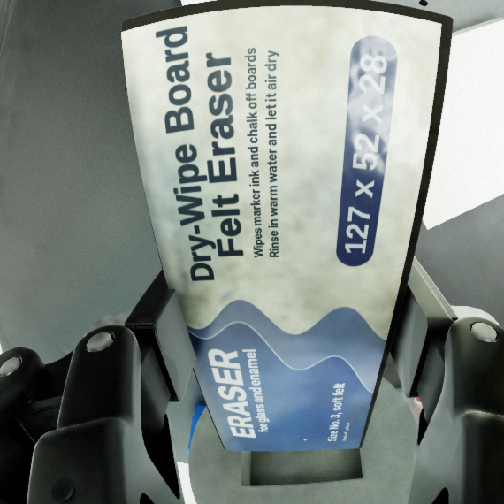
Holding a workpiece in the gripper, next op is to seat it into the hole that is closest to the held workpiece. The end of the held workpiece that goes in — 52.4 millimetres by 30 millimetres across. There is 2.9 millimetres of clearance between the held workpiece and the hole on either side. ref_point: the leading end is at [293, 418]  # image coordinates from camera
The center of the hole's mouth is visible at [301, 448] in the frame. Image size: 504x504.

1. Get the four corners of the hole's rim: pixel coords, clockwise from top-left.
[243, 418], [357, 409], [366, 478], [240, 486]
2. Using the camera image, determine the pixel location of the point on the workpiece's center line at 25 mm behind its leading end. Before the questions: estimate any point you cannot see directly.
[292, 379]
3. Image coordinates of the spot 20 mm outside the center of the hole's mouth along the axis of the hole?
[295, 431]
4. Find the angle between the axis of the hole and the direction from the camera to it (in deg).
21
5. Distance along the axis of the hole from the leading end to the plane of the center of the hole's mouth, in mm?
31.1 mm
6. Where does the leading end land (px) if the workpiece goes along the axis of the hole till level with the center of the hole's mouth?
[301, 445]
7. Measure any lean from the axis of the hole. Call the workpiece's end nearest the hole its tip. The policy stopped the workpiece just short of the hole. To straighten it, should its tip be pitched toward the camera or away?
Its tip should be pitched away from the camera.
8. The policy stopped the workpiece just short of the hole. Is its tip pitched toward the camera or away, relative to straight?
Its tip is pitched toward the camera.
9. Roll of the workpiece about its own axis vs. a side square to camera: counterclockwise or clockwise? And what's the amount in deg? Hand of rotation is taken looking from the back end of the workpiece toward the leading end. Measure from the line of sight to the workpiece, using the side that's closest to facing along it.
0°
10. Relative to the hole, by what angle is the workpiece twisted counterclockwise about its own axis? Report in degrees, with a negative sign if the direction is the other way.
0
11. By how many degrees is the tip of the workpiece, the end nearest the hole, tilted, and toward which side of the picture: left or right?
8° to the left
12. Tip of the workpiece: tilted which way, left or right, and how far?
8° to the left
